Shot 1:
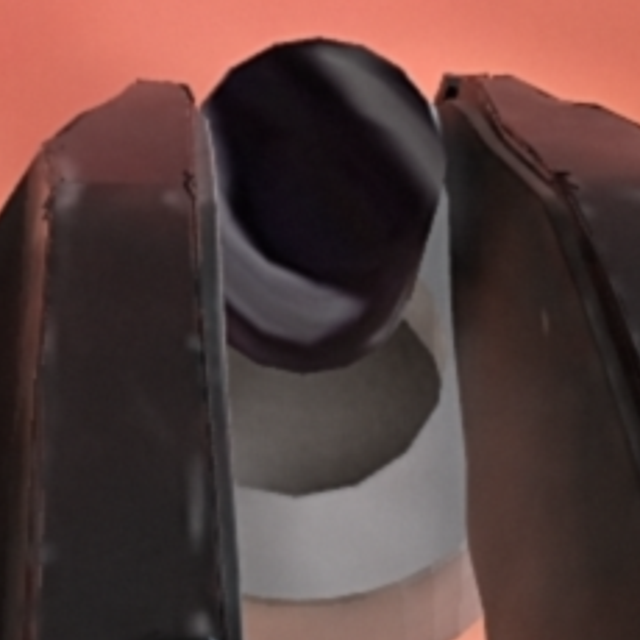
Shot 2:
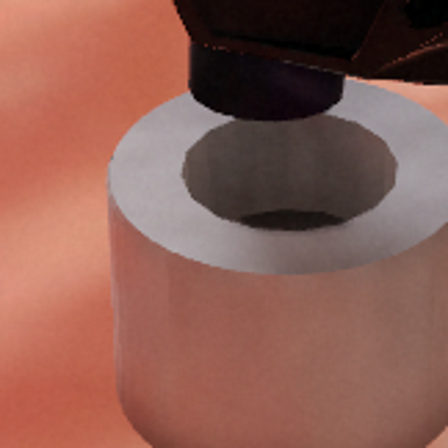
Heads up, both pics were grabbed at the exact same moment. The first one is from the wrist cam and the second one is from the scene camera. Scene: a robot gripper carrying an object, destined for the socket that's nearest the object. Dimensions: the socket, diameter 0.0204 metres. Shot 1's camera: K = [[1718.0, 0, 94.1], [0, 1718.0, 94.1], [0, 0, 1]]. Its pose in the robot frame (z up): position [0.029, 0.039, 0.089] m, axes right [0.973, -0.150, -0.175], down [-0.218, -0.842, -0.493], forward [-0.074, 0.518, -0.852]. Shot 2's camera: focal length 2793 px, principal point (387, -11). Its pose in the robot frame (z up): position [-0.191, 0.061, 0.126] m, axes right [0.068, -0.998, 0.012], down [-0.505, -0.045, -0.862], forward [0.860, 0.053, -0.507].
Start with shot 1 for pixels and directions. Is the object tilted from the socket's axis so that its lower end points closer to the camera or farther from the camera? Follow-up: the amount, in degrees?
Farther, 1°

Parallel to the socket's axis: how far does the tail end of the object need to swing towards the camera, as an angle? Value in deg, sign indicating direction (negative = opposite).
-1

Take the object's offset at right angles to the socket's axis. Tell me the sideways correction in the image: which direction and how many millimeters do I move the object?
Left, 1.5 mm

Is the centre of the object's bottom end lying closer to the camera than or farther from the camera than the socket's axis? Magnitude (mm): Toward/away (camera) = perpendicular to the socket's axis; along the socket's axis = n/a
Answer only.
Farther, 2.4 mm

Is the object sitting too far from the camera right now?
Yes

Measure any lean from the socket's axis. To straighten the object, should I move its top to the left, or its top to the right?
Top to the left

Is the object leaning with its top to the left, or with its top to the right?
Top to the right
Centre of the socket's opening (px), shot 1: (295, 350)
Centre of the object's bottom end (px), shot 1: (301, 268)
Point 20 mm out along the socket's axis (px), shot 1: (270, 228)
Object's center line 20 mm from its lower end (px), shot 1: (321, 124)
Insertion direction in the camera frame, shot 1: [0.18, 0.49, 0.85]
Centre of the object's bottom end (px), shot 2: (266, 87)
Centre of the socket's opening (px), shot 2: (289, 168)
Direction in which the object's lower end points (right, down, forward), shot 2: [-0.05, 0.92, 0.40]
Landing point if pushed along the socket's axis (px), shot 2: (267, 158)
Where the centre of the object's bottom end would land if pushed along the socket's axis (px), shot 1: (309, 315)
